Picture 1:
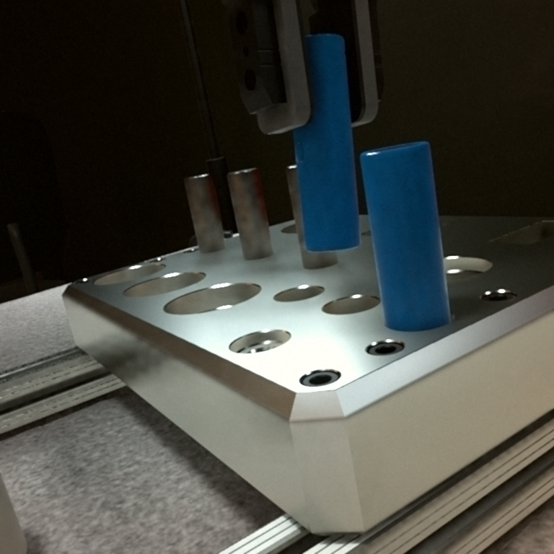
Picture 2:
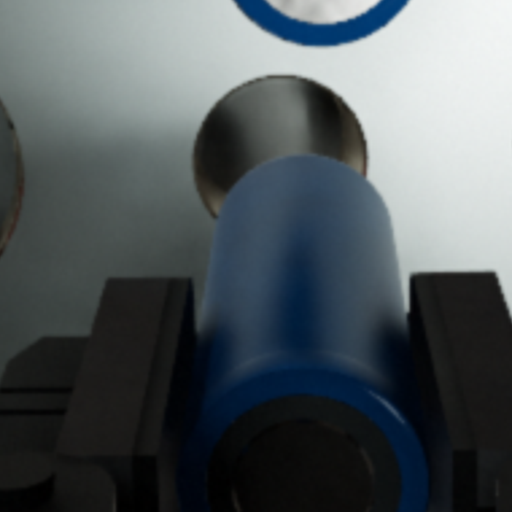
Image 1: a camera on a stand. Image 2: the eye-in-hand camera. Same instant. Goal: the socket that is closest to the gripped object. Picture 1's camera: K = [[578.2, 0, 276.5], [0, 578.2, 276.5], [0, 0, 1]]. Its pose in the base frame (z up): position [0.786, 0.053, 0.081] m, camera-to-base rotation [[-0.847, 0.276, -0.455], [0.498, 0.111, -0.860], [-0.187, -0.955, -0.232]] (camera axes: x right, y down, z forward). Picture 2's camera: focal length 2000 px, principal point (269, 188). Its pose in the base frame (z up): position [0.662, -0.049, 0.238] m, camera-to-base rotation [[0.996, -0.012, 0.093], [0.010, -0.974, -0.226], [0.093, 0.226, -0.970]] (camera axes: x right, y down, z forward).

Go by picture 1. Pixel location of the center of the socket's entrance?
(350, 304)

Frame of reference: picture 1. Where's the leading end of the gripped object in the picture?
(333, 248)

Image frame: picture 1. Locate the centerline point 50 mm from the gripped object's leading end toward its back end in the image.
(318, 87)

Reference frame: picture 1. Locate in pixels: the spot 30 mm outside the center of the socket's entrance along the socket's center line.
(335, 214)

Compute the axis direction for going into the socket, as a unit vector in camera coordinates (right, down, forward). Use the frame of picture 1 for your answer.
[0.19, 0.95, 0.23]

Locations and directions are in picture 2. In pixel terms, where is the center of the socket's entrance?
(280, 161)

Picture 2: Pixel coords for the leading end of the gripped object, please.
(303, 238)

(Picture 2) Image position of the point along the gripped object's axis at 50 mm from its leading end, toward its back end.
(303, 417)

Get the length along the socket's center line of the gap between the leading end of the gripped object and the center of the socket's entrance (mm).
18.9 mm

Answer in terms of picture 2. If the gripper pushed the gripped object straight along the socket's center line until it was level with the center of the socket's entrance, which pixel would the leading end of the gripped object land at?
(285, 195)

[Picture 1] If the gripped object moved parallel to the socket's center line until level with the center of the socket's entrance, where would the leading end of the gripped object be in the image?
(342, 303)

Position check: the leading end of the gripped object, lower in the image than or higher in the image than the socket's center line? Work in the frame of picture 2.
Lower

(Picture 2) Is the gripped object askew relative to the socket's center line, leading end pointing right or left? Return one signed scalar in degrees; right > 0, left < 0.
6

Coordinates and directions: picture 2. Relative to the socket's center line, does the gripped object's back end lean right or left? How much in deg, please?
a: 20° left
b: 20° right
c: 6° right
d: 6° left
d

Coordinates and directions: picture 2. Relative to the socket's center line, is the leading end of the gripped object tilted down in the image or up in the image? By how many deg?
Up, 1°

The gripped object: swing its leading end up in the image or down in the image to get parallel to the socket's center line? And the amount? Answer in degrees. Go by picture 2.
Down, 1°

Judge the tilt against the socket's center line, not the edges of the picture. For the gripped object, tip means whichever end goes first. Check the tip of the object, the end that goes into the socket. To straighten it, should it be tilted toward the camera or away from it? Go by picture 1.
Away from it

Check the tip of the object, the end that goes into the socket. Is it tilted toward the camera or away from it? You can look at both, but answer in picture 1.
Toward the camera
